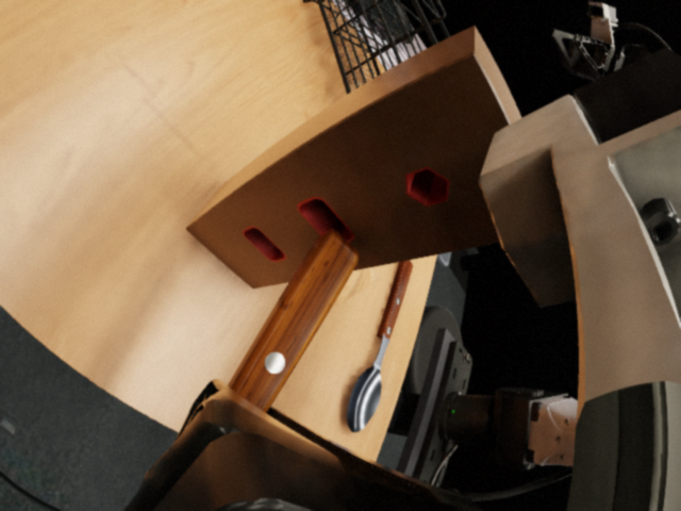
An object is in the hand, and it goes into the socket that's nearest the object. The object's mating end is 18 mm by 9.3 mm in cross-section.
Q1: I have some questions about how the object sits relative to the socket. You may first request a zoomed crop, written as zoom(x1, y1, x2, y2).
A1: zoom(220, 140, 470, 390)
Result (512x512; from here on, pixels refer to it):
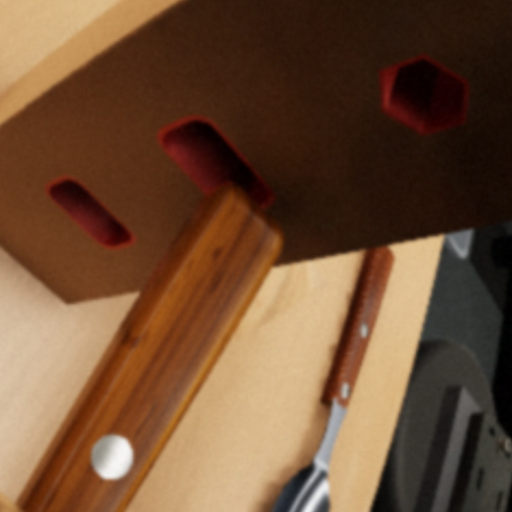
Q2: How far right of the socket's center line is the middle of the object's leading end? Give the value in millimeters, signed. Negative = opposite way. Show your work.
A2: Leading end at [252, 205], socket at [215, 168]
Gap along the axis ≈ 2.5 mm
Pushed straight in, it lands at [257, 196]
Its miss has a component of 49.9 px right
Scale that way ≈ 5.06 px/mm
Offset = 49.9 / 5.06 = 9.9 mm
So: 9.9
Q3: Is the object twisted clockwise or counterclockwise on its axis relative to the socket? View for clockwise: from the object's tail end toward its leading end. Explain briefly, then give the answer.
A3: Across its leading end, its midline runs from [224, 179] to [279, 231]
Matched to the socket, that would run from [229, 178] to [275, 232]
So it's rolled about 10° counterclockwise
So: Counterclockwise
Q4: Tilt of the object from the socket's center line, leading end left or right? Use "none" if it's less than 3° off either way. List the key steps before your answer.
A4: Leading end at [252, 205]
50 mm back along its center line: [119, 426]
If it were straight, that would be at [142, 433]
The difference has a component of 23.0 px left
At about 6.15 px/mm, that's 23.0 / 6.15 = 3.7 mm
Its tail end leans asin(3.7 / 50) = 4° that way, so its leading end points right
So: Right
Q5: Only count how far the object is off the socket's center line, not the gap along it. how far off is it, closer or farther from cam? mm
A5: farther, 1.9 mm
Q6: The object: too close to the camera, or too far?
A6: Too far
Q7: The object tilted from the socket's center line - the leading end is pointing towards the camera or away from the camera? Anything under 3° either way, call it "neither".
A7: Towards
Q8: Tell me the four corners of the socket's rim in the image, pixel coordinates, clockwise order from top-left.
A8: [155, 137], [203, 115], [277, 199], [226, 214]
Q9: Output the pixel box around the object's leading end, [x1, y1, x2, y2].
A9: [219, 177, 285, 232]
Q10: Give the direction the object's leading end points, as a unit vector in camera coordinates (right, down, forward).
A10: [0.45, -0.75, 0.49]
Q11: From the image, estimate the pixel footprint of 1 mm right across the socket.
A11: 5.1
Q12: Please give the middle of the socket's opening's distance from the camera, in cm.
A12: 12.7 cm
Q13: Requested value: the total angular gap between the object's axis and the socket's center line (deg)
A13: 6°
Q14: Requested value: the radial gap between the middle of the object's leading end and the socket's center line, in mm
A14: 10.1 mm
